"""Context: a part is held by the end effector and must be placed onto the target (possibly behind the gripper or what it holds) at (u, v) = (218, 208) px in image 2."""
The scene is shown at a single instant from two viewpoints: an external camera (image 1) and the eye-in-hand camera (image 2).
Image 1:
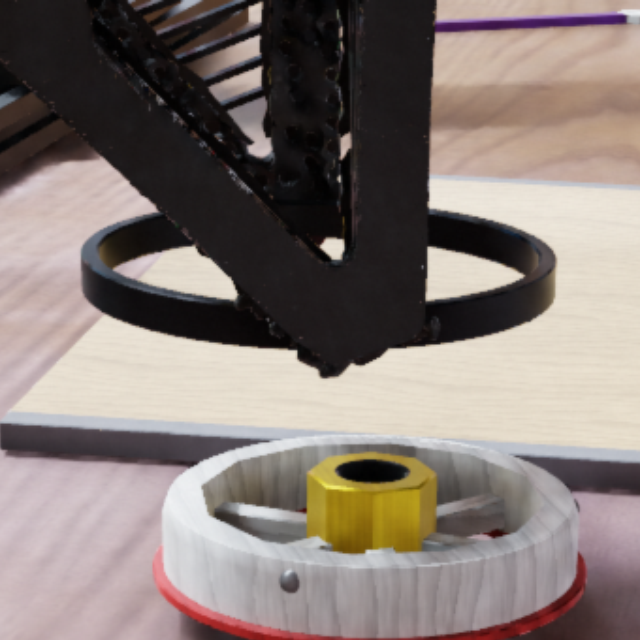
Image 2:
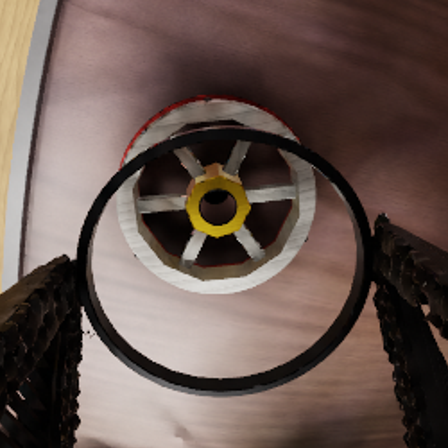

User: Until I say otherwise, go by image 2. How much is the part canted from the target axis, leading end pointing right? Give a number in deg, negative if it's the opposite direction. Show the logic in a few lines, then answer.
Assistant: Leading end at (226, 272)
10 mm back along its center line: (229, 290)
If it were straight, that would be at (229, 290)
The difference has a component of 0.0 px left
At about 4.5 px/mm, that's 0.0 / 4.5 = 0.0 mm
Its tail end leans asin(0.0 / 10) = 0° that way
Final answer: 0
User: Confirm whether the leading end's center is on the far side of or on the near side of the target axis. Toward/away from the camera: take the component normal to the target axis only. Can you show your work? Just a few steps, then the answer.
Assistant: Image 2: leading end at (226, 272), target at (218, 208)
Image 1: leading end at (320, 288), target at (371, 471)
Let g be the gap along the axis, d the offset away from image 2's camera, and s the offset to the right in image 2
s ≈ -0.7 mm
In image 2 it looks 16.1 mm out along the axis: 0.27 g + 0.96 d + 0.01 s = 16.1
In image 1 it looks 27.8 mm out along the axis: 0.95 g - 0.07 d - 0.31 s = 27.8
Solving: g = 29.7 mm, d = 8.4 mm
Final answer: far side
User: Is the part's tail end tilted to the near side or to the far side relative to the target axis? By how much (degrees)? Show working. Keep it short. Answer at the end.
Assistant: If it were straight, the part would be seen about 25° from end-on
It's seen about 25° from end-on
Its tail end leans 25 - 25 = 0°
Final answer: 0 degrees
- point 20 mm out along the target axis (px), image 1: (373, 348)
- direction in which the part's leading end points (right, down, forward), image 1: [-0.03, 0.93, 0.36]
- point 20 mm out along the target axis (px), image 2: (221, 228)
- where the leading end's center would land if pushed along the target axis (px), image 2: (220, 233)
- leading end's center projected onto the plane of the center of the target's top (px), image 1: (318, 472)
